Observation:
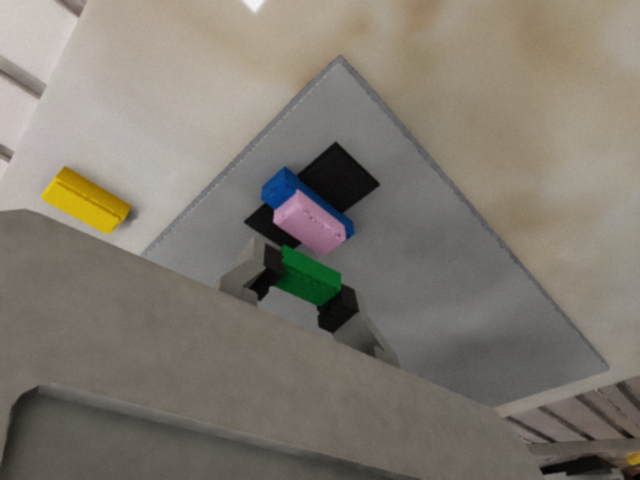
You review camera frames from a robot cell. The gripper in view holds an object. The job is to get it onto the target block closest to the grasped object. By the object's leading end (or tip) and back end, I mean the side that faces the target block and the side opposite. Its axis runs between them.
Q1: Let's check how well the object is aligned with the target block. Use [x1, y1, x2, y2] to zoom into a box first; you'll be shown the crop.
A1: [220, 190, 360, 330]
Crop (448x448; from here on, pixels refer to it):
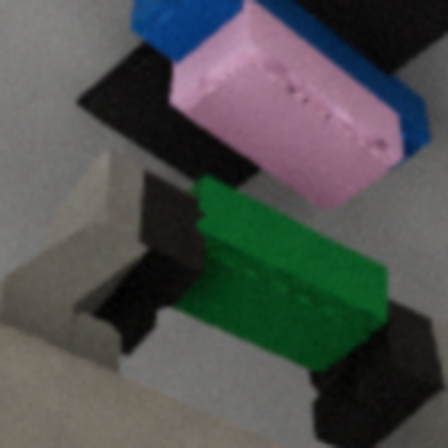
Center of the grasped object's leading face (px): (268, 250)
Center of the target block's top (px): (291, 141)
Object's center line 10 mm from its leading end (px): (262, 306)
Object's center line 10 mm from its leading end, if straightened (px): (269, 304)
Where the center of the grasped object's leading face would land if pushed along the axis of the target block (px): (267, 207)

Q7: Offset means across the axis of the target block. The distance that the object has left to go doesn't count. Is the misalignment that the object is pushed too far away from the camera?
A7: Yes

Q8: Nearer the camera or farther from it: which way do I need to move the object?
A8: Nearer the camera.

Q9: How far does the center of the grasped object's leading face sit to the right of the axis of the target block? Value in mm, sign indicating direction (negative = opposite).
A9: -4

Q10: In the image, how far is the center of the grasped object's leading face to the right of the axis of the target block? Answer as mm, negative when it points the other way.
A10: -4

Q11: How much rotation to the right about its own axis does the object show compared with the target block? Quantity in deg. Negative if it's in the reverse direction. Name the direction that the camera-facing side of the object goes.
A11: -10

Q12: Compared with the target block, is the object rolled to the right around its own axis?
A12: No

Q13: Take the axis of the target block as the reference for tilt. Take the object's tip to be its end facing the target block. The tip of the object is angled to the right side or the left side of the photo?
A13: It is angled to the right side.

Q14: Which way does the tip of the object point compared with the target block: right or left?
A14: Right
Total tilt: 6°
